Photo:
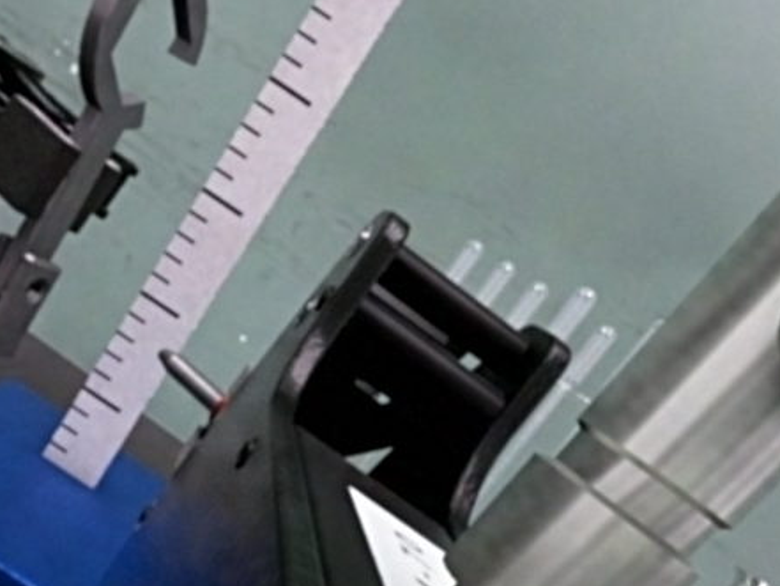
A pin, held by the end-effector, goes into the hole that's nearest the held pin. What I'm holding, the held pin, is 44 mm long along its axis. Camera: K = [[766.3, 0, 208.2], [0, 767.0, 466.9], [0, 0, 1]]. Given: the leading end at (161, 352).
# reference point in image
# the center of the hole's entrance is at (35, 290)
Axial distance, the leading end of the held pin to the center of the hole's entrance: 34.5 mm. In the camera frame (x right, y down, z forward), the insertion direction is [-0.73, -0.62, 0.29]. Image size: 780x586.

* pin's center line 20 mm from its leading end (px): (220, 405)
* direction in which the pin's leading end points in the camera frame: [-0.65, -0.63, 0.42]
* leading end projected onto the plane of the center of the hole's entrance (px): (58, 268)
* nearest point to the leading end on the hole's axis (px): (138, 376)
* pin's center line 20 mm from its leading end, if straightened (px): (227, 405)
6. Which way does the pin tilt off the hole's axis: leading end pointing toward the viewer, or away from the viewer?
away
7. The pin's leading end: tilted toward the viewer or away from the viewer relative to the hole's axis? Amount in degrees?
away, 8 degrees
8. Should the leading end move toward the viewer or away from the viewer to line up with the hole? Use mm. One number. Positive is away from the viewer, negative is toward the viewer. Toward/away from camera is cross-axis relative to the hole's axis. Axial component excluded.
-1.5
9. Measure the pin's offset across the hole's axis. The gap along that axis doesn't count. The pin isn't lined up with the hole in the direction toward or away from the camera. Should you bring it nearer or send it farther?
Nearer
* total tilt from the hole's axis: 9 degrees
